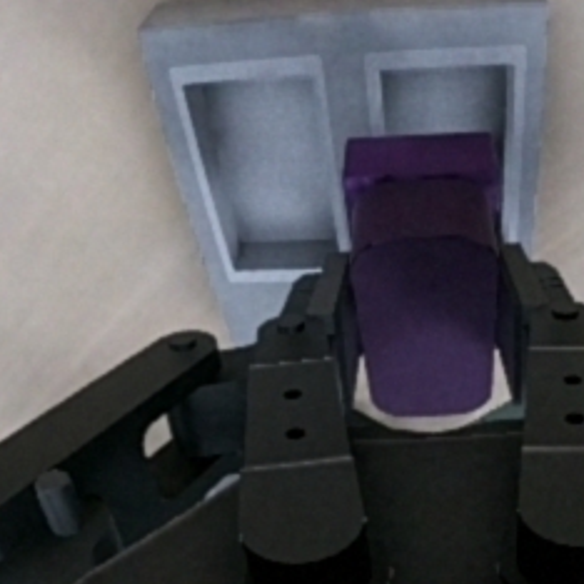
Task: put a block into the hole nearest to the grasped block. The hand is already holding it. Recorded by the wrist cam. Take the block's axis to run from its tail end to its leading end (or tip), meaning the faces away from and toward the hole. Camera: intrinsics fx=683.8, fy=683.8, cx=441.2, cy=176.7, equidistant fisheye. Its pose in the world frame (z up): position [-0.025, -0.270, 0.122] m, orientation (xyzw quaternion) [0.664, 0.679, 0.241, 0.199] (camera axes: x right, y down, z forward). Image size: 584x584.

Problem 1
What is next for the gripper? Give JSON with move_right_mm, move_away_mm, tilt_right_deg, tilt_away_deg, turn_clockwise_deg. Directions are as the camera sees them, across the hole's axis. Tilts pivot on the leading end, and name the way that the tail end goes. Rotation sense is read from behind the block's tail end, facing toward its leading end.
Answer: {"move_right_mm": 7.6, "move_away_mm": -2.5, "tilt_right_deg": 0, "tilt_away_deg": -1, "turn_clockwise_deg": -1}
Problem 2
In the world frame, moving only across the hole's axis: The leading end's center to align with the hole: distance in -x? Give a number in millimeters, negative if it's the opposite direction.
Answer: 3
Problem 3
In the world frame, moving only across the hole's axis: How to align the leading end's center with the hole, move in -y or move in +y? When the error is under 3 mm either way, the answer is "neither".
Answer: +y
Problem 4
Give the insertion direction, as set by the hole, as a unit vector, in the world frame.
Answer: [0.00, 0.00, -1.00]
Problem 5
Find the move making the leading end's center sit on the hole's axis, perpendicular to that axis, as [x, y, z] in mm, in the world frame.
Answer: [-3.2, 7.4, 0.0]
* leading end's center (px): (423, 239)
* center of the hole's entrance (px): (448, 174)
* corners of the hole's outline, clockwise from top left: (375, 69), (515, 63), (507, 259), (393, 265)
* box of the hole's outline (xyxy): [375, 63, 515, 265]
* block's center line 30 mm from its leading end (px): (428, 335)
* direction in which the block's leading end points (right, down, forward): [-0.06, -0.61, 0.79]
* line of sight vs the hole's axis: 36°
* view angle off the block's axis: 43°
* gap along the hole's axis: 23 mm
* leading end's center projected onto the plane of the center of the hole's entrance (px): (420, 184)
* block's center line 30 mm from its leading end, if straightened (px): (427, 333)
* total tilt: 1°
